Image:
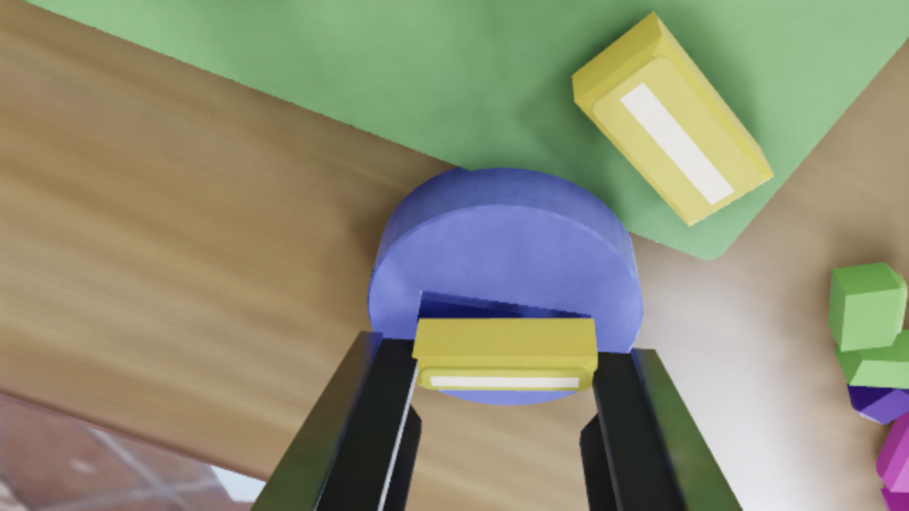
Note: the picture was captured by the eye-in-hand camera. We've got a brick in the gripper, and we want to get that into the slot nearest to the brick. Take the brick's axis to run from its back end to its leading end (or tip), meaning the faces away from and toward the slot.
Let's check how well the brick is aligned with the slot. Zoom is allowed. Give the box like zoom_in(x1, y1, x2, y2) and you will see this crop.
zoom_in(320, 70, 690, 440)
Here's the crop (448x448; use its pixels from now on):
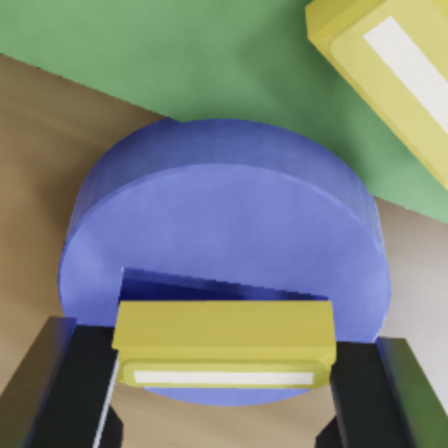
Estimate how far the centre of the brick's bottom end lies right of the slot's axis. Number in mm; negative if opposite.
1
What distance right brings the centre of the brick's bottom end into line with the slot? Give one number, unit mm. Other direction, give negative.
-1
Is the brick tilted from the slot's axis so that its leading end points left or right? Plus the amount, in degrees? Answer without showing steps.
0°
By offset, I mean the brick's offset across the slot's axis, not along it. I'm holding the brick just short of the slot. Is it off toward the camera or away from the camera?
It's off toward the camera.
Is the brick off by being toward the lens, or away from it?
Toward the lens, 2 mm.
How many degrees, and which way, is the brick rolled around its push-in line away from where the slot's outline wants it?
12° counterclockwise.
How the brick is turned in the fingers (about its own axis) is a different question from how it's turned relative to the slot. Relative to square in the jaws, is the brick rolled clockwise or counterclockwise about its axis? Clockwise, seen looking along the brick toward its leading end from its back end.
Counterclockwise
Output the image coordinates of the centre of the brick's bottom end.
x=225, y=319
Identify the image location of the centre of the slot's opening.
x=220, y=302
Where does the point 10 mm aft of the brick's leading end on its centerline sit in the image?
x=223, y=368
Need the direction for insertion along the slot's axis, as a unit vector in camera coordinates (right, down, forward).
[0.09, -0.63, 0.77]
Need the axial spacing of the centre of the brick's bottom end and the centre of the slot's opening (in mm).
6
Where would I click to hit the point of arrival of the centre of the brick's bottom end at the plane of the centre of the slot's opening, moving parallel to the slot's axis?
x=226, y=292
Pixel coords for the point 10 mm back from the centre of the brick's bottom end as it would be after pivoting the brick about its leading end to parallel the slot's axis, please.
x=223, y=369
